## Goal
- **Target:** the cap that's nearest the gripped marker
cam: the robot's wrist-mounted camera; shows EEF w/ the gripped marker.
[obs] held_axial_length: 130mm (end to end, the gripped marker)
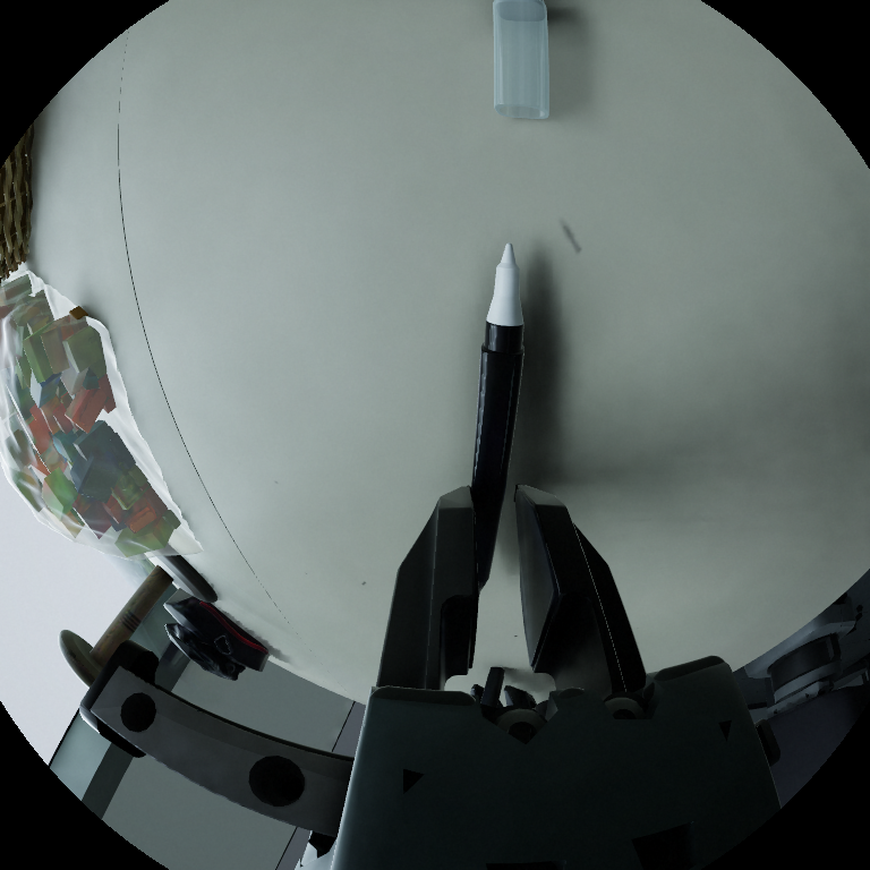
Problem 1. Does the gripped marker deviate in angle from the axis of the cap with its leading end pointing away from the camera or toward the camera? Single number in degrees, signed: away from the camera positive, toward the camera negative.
4

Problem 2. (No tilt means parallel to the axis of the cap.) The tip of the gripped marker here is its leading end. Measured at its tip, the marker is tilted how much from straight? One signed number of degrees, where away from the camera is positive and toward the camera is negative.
+4°

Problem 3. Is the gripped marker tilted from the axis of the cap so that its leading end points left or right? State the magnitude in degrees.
Left, 1 deg

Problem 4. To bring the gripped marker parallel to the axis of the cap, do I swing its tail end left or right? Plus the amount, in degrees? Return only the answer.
Left, 1 deg

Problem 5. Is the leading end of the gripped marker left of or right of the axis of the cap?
Left

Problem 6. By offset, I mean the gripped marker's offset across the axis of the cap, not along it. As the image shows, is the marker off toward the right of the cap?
No
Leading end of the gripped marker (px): (509, 242)
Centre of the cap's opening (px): (522, 112)
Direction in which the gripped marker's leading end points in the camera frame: [0.00, -0.84, -0.55]
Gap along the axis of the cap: 29 mm
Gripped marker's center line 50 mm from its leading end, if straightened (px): (491, 436)
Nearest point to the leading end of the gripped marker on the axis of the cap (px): (516, 243)
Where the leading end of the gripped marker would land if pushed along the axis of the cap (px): (514, 111)
